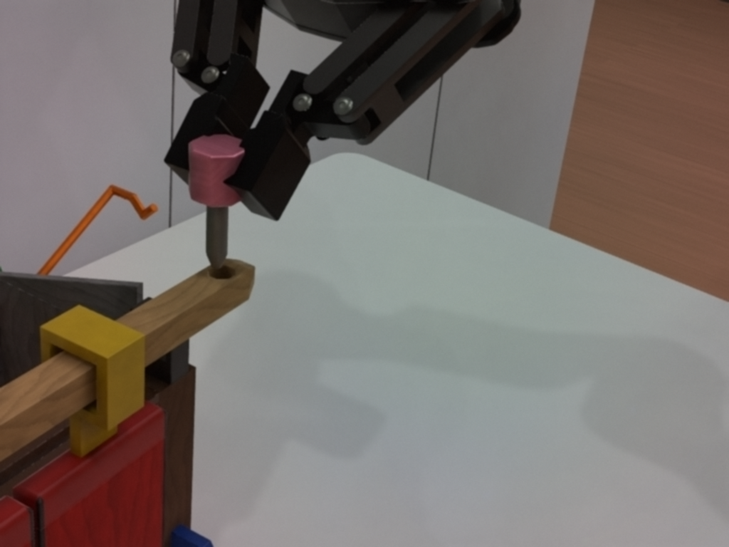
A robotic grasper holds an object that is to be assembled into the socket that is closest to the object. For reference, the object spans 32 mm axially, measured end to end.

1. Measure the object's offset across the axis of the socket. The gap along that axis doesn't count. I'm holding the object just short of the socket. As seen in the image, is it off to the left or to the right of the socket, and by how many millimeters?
To the left, 1 mm

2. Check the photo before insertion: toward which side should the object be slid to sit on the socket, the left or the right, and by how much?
The right, 1 mm

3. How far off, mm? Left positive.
1 mm

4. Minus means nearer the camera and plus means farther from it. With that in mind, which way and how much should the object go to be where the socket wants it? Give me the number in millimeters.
+2 mm
